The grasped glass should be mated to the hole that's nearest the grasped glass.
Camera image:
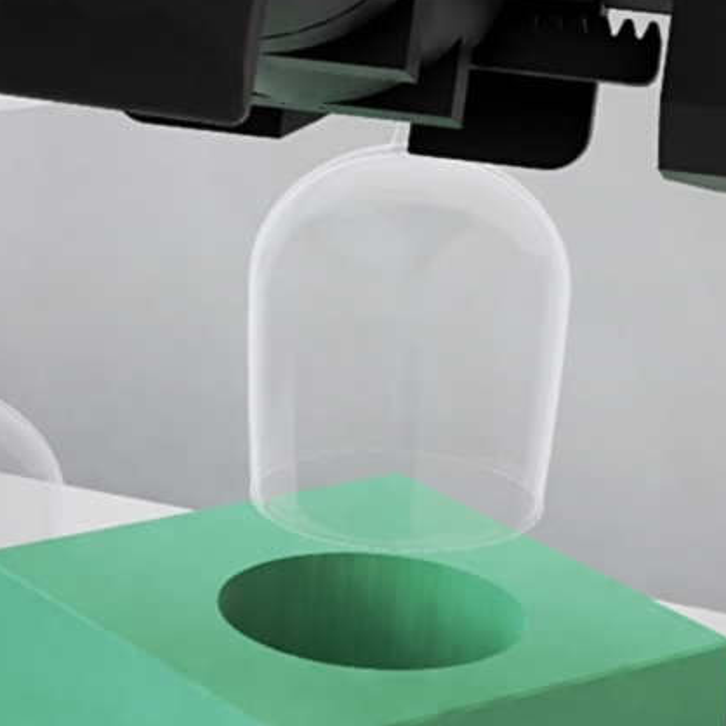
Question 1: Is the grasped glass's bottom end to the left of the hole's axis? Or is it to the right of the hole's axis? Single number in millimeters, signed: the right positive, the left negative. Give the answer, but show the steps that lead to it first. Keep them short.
Lower end at x=396, y=500, hole at x=373, y=609
Gap along the axis ≈ 23.7 mm
Pushed straight in, it lands at x=386, y=619
Its miss has a component of 14.4 px to the right
Scale that way ≈ 5.33 px/mm
Offset = 14.4 / 5.33 = 2.7 mm
Final answer: 2.7

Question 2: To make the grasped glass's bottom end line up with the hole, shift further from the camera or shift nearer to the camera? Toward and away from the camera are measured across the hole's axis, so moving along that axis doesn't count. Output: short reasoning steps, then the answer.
Lower end at x=396, y=500, hole at x=373, y=609
Gap along the axis ≈ 23.7 mm
Pushed straight in, it lands at x=386, y=619
Its miss has a component of 9.0 px nearer to the camera
Scale that way ≈ 1.98 px/mm
Offset = 9.0 / 1.98 = 4.5 mm
Final answer: Further

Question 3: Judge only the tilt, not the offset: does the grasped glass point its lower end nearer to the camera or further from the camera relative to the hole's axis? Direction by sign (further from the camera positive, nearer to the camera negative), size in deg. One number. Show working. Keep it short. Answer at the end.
If it were straight, the grasped glass would be seen about 70° from end-on
It's seen about 70° from end-on
Its top leans 70 - 70 = 0°
Final answer: 0

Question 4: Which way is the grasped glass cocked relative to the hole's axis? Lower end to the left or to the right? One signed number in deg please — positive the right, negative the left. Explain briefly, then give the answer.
Lower end at x=396, y=500
50 mm back along its center line: x=414, y=242
If it were straight, that would be at x=418, y=242
The difference has a component of 4.6 px to the left
At about 5.53 px/mm, that's 4.6 / 5.53 = 0.8 mm
Its top leans asin(0.8 / 50) = 1° that way, so its lower end points to the right
Final answer: 1

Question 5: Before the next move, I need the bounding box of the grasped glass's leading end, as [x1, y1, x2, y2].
[250, 450, 542, 554]

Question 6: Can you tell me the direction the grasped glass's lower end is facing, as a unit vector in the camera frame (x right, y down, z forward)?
[-0.08, 0.94, 0.32]
